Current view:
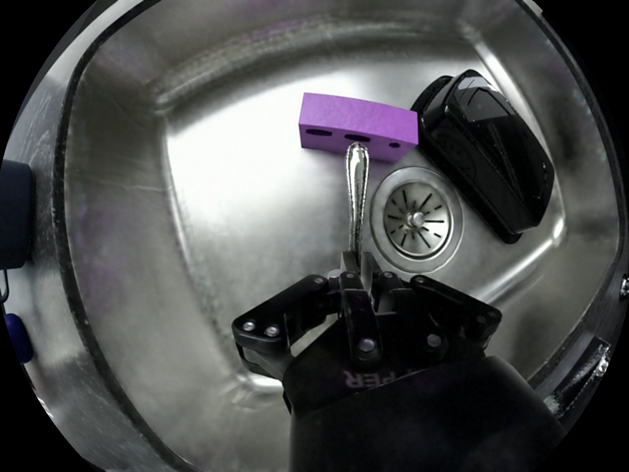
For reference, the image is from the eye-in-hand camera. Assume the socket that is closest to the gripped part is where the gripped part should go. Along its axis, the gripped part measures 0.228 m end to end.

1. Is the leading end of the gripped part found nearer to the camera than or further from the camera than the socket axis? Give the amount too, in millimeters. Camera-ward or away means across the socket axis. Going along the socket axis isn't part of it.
0 mm
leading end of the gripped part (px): (357, 142)
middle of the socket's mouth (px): (357, 138)
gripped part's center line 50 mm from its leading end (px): (357, 200)
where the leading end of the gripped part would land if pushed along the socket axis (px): (357, 138)
